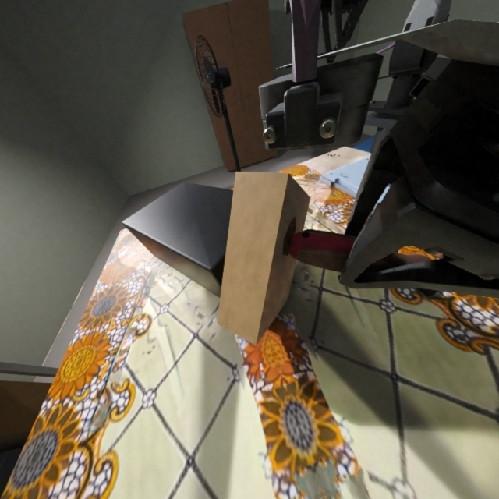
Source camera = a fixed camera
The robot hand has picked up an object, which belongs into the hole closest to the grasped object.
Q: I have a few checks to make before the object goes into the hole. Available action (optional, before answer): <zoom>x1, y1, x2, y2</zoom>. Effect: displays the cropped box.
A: <zoom>220, 130, 430, 340</zoom>
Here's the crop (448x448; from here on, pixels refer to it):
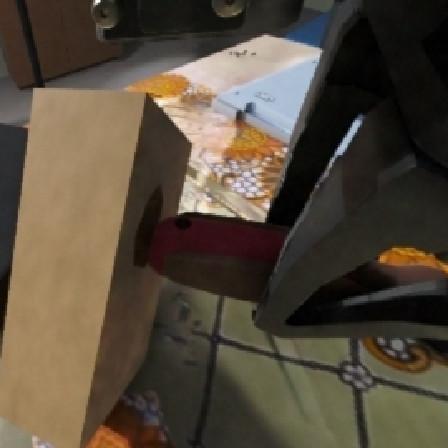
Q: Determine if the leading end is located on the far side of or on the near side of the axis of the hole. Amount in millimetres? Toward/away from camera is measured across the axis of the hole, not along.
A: Unclear from this view: somewhere between 7 mm to the near side and 5 mm to the far side. I'd look again from closer, or from another side.
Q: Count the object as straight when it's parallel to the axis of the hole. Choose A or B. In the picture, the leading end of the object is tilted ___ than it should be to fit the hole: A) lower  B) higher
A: A
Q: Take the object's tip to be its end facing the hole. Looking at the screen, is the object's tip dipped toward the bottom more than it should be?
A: Yes
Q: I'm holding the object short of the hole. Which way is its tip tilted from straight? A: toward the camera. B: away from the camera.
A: A
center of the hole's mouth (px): (149, 229)
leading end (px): (150, 243)
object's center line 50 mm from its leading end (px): (296, 271)
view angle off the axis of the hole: 77 deg
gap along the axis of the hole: 2 mm
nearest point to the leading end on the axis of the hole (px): (154, 230)
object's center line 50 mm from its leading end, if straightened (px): (298, 276)
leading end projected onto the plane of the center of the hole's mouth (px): (146, 242)
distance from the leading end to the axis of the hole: 5 mm
